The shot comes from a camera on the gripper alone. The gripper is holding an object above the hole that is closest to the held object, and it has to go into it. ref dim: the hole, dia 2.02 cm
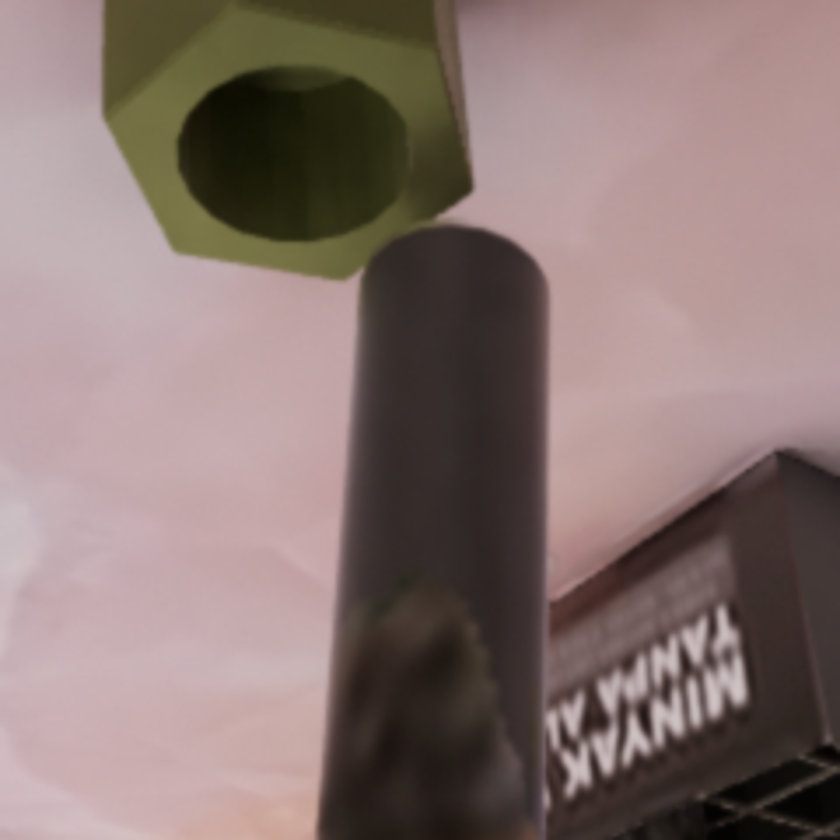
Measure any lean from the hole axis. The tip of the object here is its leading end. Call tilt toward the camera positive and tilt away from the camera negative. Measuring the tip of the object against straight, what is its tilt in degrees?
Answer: -2°
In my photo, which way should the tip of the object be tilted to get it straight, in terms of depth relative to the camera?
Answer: Toward the camera
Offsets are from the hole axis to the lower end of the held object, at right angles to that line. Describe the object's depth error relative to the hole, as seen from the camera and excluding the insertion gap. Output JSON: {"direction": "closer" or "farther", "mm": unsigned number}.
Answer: {"direction": "farther", "mm": 2}
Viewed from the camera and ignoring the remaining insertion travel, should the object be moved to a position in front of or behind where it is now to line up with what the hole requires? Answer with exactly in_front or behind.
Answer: in_front
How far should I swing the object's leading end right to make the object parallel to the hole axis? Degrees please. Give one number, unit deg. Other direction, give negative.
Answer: -7
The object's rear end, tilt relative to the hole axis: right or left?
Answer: left
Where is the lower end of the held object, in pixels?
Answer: [455, 284]
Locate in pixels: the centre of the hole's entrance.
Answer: [295, 159]
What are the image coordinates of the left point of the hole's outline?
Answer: [177, 166]
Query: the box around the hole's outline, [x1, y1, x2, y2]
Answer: [176, 65, 413, 241]
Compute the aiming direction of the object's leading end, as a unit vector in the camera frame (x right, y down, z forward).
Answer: [0.04, -0.91, 0.42]
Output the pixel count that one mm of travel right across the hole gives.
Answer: 11.6
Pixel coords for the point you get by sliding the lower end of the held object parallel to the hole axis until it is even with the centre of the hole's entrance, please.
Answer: [444, 168]
